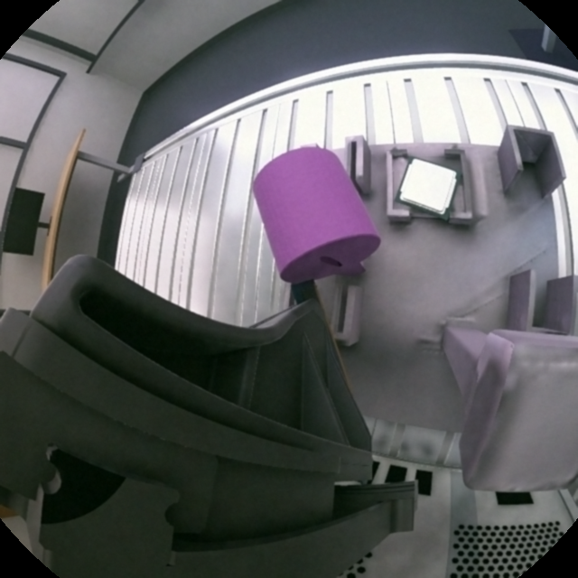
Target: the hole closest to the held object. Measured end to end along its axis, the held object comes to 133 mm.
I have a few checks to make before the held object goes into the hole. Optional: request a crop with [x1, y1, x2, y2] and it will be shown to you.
[200, 190, 370, 360]
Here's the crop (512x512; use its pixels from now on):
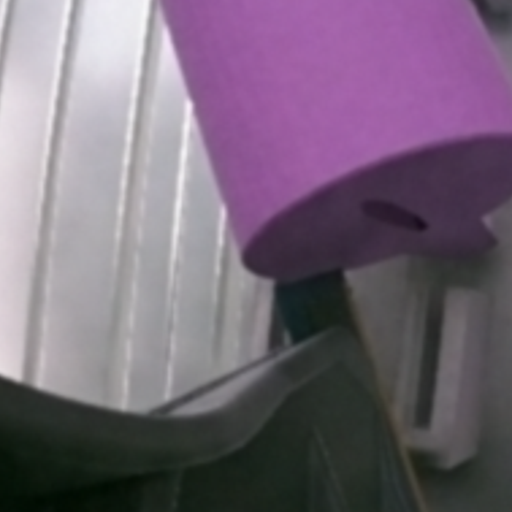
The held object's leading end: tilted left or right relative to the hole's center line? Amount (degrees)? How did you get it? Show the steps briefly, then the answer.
Leading end at (310, 276)
10 mm back along its center line: (329, 330)
If it were straight, that would be at (328, 329)
The difference has a component of 0.0 px left
At about 5.78 px/mm, that's 0.0 / 5.78 = 0.0 mm
Its tail end leans asin(0.0 / 10) = 0° that way
=> 0°
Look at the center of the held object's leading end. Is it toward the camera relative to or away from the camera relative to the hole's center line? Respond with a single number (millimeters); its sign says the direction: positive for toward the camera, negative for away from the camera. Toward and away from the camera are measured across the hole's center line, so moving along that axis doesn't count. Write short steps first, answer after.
Leading end at (310, 276), hole at (397, 217)
Gap along the axis ≈ 3.9 mm
Pushed straight in, it lands at (303, 256)
Its miss has a component of 4.5 px away from the camera
Scale that way ≈ 1.61 px/mm
Offset = 4.5 / 1.61 = 2.8 mm
=> -2.8
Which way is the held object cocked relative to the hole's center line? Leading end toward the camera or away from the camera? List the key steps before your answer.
If it were straight, the held object would be seen about 76° from end-on
It's seen about 89° from end-on
Its tail end leans 89 - 76 = 13° away from the camera, so its leading end points toward the camera
=> Toward
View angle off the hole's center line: 74°
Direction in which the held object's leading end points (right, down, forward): [-0.34, -0.94, 0.02]
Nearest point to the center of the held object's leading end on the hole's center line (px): (405, 237)
